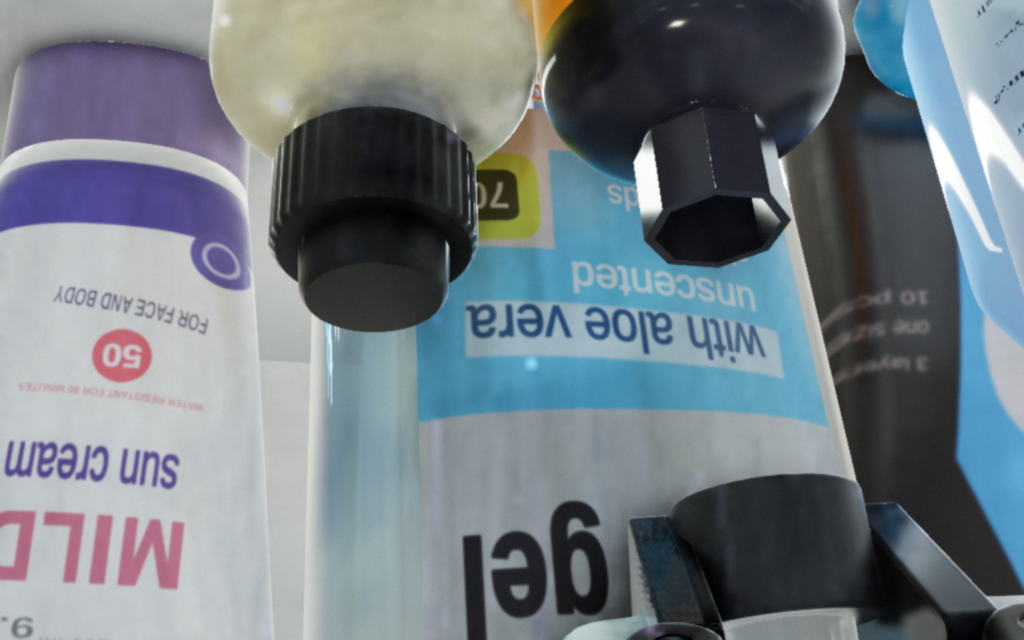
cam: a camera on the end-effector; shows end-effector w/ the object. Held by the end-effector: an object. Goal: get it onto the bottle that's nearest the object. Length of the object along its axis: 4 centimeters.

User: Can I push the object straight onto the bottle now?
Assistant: No. Tilt the object's tail end 5.6° toward the viewer, pivoting on its leading end. Move the object 13.1 mm toward the viewer. Then push it straight on.
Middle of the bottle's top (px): (717, 230)
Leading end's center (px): (763, 498)
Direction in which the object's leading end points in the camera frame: [-0.08, -0.91, 0.40]
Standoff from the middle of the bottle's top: 36.0 mm
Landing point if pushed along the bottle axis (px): (724, 275)
